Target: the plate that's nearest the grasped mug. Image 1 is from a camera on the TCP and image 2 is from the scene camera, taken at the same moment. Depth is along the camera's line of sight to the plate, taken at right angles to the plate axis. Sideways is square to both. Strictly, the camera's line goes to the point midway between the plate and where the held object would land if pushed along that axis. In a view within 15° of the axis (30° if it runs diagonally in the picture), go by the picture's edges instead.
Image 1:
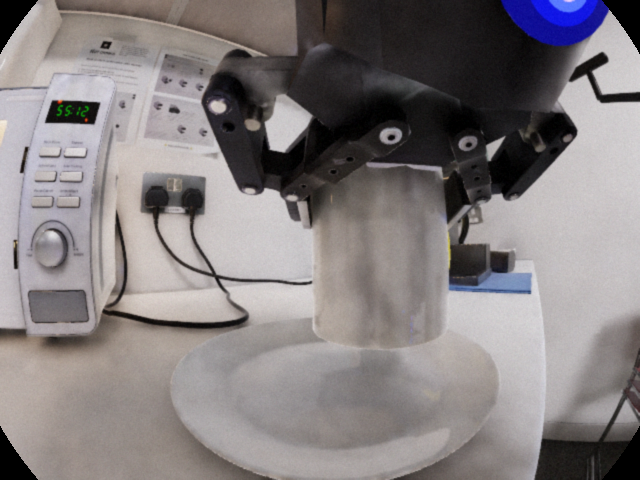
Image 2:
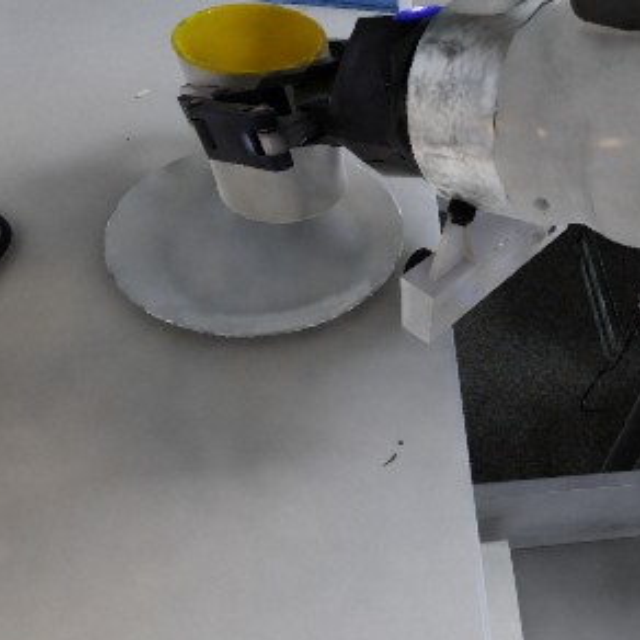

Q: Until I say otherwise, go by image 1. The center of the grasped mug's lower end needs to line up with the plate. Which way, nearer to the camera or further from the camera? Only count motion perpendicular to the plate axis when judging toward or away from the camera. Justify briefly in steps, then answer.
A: Image 1: bottom at (380, 327), plate at (335, 357)
Image 2: bottom at (284, 184), plate at (262, 226)
Let g be the gap along the axis, d the offset away from image 1's camera, and s the offset to the right in image 1
s ≈ 27.0 mm
In image 1 it looks 17.2 mm out along the axis: 0.91 g + 0.42 d - 0.04 s = 17.2
In image 2 it looks 20.7 mm across the axis (right is positive): -0.43 d + 0.9 s = 20.7
Solving: g = 16.2 mm, d = 8.4 mm
=> Nearer

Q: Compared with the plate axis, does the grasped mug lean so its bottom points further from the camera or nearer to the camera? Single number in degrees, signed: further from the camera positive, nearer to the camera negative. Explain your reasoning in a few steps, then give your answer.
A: If it were straight, the grasped mug would be seen about 72° from end-on
It's seen about 74° from end-on
Its upper end leans 74 - 72 = 2° further from the camera, so its bottom points nearer to the camera
=> -2
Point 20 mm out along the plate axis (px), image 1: (334, 326)
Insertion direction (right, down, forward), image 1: [0.03, 1.00, -0.03]
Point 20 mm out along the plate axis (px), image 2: (256, 202)
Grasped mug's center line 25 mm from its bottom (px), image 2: (277, 151)
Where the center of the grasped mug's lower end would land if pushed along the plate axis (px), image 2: (288, 204)
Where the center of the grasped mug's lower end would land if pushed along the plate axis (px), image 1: (379, 351)

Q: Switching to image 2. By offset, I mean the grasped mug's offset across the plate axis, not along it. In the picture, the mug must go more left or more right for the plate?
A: More left
